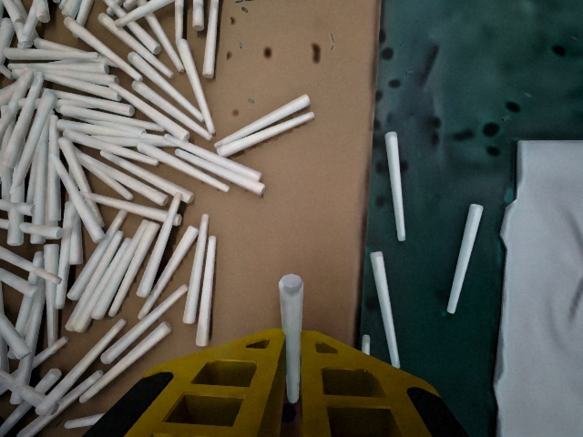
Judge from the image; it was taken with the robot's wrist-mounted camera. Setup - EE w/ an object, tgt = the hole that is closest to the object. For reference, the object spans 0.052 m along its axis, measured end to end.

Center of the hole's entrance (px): x=286, y=413
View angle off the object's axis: 29 degrees
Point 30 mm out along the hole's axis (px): x=284, y=344
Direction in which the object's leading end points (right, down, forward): [0.01, 0.84, 0.54]
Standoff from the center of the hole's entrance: 1.0 mm
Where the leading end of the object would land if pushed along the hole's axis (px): x=293, y=401
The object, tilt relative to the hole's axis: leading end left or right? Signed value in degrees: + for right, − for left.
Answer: 0
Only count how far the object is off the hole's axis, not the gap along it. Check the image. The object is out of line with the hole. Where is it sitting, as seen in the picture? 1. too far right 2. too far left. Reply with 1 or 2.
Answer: 1
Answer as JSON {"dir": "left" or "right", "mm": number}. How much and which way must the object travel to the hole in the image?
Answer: {"dir": "left", "mm": 2.2}
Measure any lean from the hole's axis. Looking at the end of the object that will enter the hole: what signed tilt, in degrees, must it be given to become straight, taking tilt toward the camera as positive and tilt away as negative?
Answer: 5°
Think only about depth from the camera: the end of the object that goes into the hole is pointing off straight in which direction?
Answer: Away from the camera
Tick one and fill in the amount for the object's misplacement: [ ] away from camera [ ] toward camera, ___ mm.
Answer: Away from camera, 3.8 mm
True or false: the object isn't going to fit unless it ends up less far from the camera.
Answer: True
